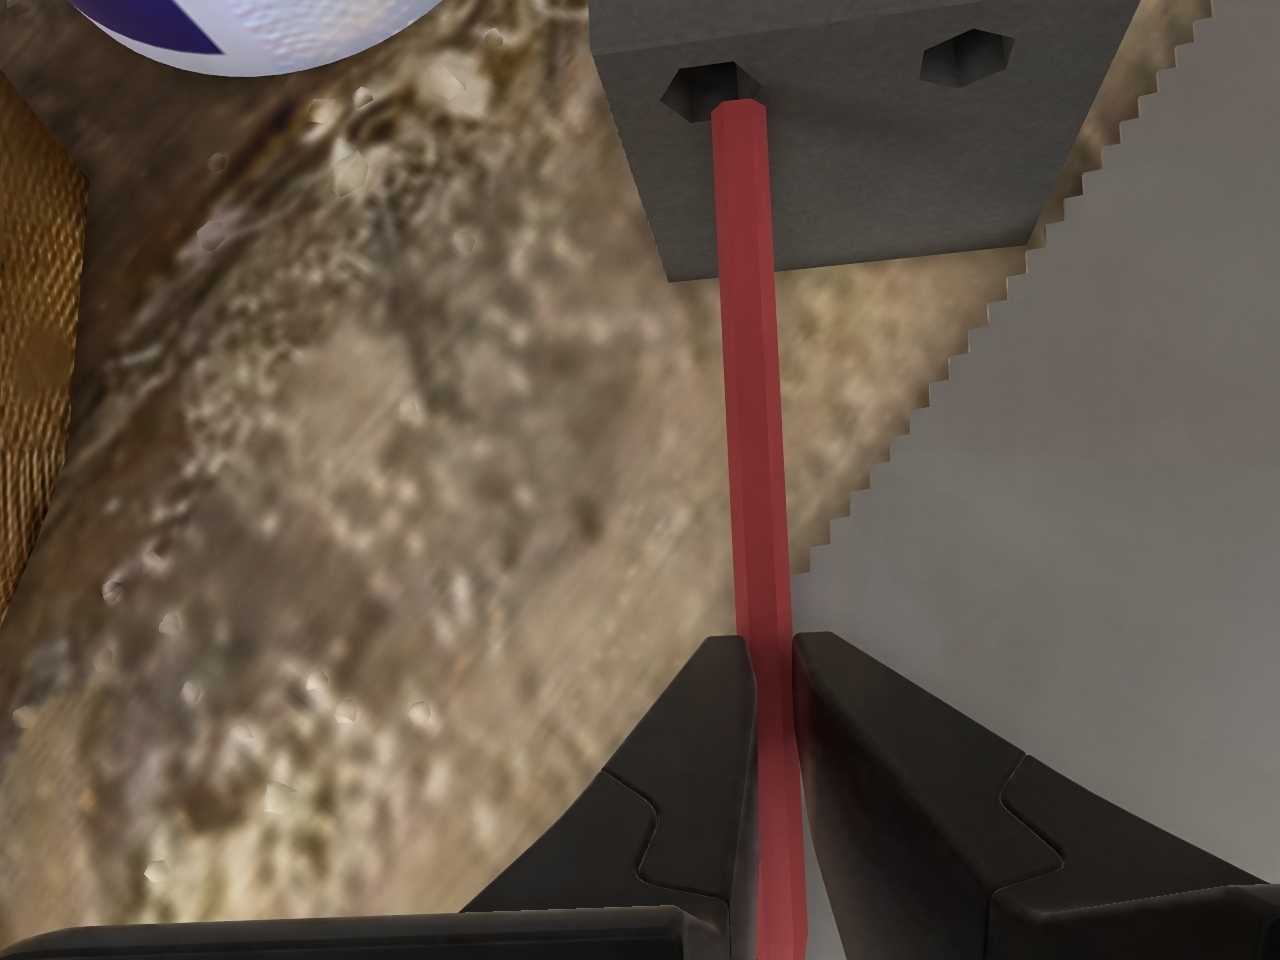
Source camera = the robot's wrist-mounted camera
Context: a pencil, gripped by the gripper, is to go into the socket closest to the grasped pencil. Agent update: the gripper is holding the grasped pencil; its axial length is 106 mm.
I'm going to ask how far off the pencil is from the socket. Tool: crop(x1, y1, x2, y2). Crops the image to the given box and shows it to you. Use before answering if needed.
crop(440, 0, 820, 380)
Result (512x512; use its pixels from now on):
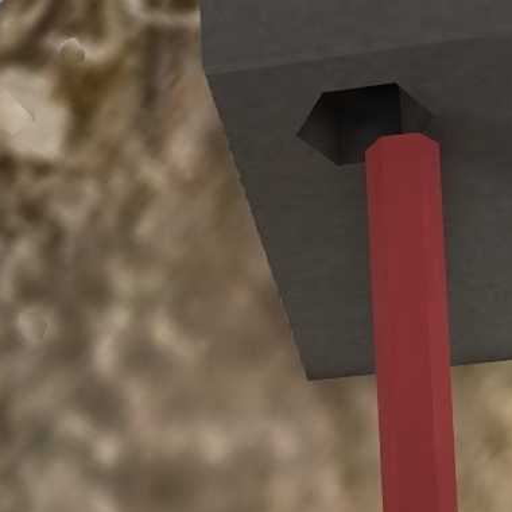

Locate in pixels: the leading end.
(401, 147)

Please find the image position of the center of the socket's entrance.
(365, 126)

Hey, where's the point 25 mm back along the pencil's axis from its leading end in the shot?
(417, 451)

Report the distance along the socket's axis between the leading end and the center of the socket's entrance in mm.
2.2 mm

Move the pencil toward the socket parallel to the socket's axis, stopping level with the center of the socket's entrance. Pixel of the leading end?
(400, 123)

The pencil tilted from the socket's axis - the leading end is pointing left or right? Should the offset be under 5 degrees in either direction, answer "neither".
neither

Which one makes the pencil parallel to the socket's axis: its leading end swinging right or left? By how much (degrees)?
left, 1 degree

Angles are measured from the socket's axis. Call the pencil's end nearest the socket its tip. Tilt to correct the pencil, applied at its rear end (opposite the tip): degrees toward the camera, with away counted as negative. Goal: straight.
10°

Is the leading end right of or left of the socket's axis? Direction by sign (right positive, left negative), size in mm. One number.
2.9

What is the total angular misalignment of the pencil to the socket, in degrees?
10 degrees
